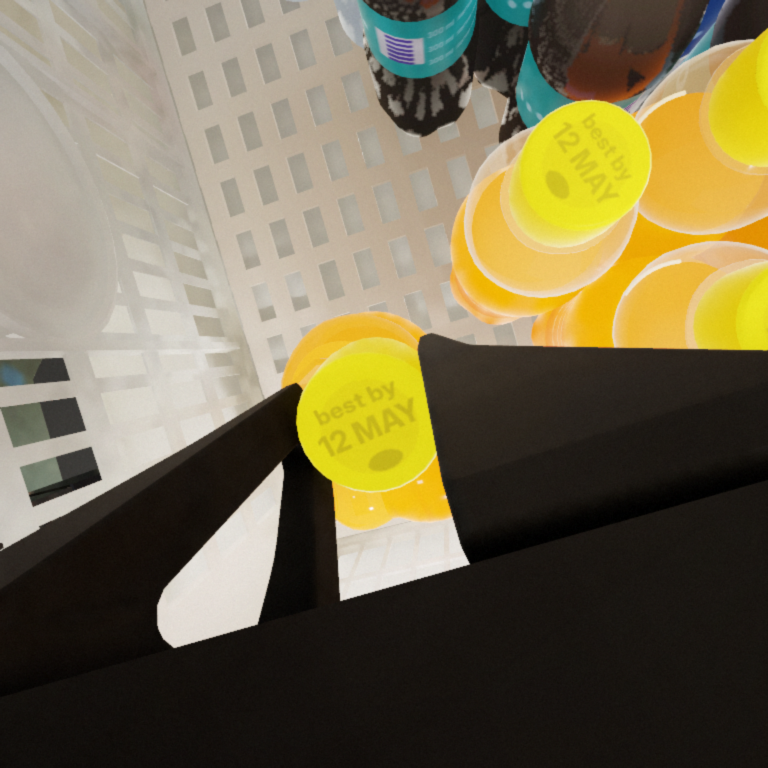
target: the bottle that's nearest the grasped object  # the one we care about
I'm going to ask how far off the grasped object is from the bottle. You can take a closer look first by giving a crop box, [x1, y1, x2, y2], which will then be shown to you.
[230, 240, 560, 570]
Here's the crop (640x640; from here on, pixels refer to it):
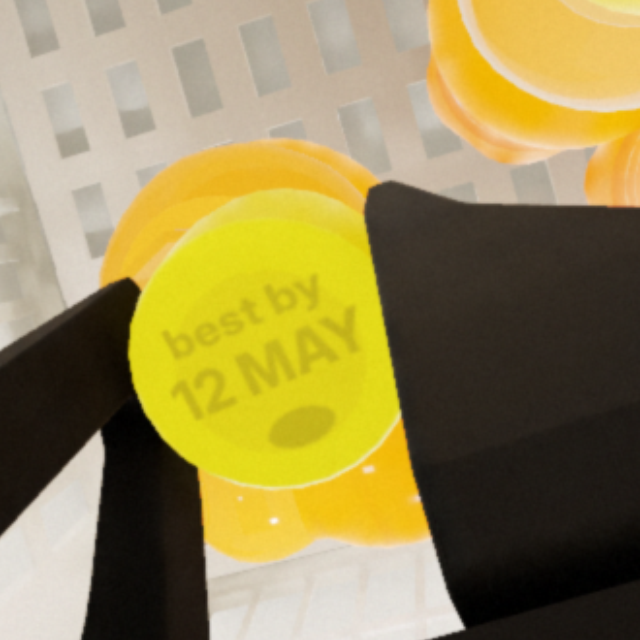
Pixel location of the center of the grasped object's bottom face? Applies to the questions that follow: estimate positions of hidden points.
[286, 308]
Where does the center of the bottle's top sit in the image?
[197, 317]
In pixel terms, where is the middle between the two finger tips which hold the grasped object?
[271, 281]
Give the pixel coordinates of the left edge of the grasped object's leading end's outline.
[166, 307]
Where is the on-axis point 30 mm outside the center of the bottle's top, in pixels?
[123, 355]
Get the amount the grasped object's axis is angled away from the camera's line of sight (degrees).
17°
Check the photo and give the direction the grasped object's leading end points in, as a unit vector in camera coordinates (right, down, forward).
[0.08, -0.25, 0.97]
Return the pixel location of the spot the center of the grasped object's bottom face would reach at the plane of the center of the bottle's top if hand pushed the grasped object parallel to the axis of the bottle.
[296, 300]
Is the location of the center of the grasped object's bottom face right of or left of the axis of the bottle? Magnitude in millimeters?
right, 12.6 mm
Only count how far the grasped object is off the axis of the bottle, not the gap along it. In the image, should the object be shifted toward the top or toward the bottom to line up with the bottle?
Toward the bottom
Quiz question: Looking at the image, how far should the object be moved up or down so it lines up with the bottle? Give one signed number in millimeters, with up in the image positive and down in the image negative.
-2.3 mm
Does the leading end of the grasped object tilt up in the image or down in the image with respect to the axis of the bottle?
up
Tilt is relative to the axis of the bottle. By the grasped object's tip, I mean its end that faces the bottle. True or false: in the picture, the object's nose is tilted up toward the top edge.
True
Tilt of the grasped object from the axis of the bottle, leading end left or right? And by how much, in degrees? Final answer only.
left, 3°
